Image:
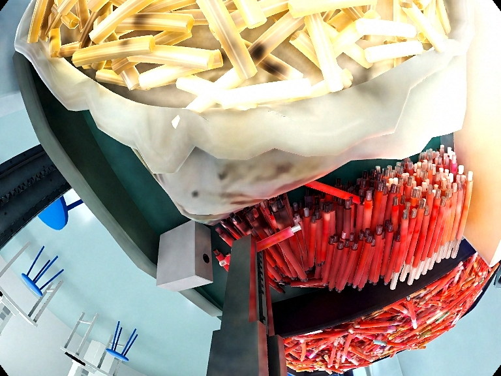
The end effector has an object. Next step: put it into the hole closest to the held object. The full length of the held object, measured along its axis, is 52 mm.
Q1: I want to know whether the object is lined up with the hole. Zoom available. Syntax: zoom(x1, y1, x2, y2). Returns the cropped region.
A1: zoom(150, 220, 250, 320)
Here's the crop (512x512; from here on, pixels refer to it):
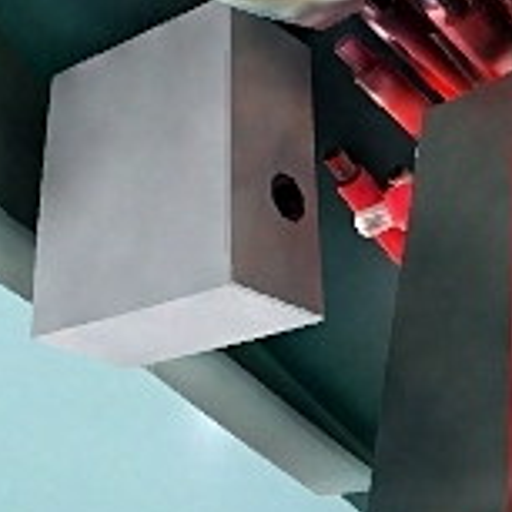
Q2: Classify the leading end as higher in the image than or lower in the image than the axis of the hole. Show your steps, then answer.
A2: Leading end at (359, 226), hole at (288, 197)
Gap along the axis ≈ 11.3 mm
Pushed straight in, it lands at (284, 250)
Its miss has a component of 49.4 px down in the image
Scale that way ≈ 8.08 px/mm
Offset = 49.4 / 8.08 = 6.1 mm
So: Lower
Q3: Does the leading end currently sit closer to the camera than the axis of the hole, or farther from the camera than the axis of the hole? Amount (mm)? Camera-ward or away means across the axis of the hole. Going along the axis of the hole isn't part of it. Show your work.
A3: Leading end at (359, 226), hole at (288, 197)
Gap along the axis ≈ 11.3 mm
Pushed straight in, it lands at (284, 250)
Its miss has a component of 21.8 px closer to the camera
Scale that way ≈ 4.6 px/mm
Offset = 21.8 / 4.6 = 4.7 mm
So: 4.7 mm closer
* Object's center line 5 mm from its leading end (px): (395, 211)
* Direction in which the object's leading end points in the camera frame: [-0.86, 0.48, 0.19]
